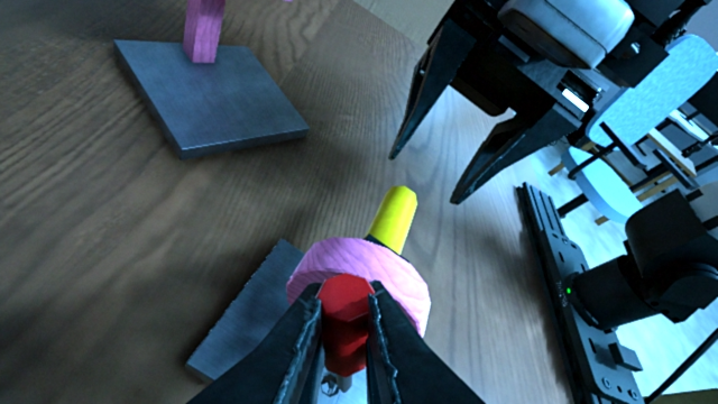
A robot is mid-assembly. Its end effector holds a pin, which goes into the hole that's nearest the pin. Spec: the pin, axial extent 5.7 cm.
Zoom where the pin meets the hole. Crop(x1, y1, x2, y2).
crop(300, 284, 420, 404)
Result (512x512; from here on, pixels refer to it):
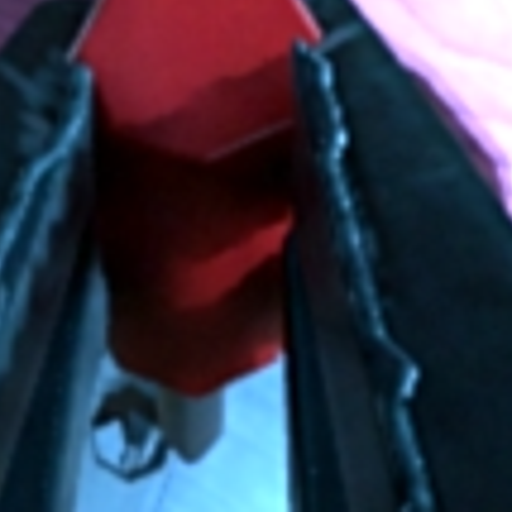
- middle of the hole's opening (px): (131, 424)
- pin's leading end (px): (191, 450)
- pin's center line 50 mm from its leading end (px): (198, 111)
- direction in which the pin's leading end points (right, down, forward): [-0.04, 0.79, 0.61]
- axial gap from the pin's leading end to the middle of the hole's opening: 14 mm
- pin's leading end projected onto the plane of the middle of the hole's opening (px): (126, 475)

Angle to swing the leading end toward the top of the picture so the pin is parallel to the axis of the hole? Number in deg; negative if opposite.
21.4

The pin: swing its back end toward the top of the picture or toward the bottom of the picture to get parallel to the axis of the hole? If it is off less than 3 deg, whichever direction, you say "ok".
down

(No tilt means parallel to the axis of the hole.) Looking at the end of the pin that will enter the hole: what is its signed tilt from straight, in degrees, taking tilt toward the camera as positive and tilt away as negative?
-19.2°

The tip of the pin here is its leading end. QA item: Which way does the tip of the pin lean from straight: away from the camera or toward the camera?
The tip leans 19.2° away from the camera.

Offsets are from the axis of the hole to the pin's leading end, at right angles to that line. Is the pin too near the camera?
Yes
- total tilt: 28.5 deg
